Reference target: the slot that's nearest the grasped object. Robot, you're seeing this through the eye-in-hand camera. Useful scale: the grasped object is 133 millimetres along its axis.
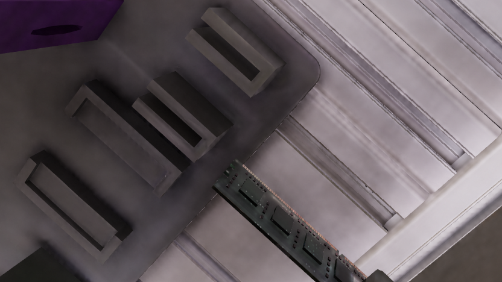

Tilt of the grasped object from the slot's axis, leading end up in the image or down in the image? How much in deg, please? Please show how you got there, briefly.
Leading end at (224, 171)
50 mm back along its center line: (328, 264)
If it were straight, that would be at (329, 264)
The difference has a component of 0.1 px down in the image
At about 2.82 px/mm, that's 0.1 / 2.82 = 0.0 mm
Its rear end leans asin(0.0 / 50) = 0° that way
=> 0°

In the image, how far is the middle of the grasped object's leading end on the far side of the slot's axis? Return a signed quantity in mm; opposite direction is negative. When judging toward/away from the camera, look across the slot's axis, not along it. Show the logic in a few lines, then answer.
Leading end at (224, 171), slot at (58, 29)
Gap along the axis ≈ 81.3 mm
Pushed straight in, it lands at (57, 22)
Its miss has a component of 6.6 px closer to the camera
Scale that way ≈ 1.2 px/mm
Offset = 6.6 / 1.2 = 5.5 mm
=> -5.5
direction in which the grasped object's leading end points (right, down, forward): [-0.75, -0.66, 0.02]
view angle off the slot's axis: 66°
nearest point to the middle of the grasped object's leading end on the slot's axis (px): (221, 174)
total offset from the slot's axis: 5.7 mm
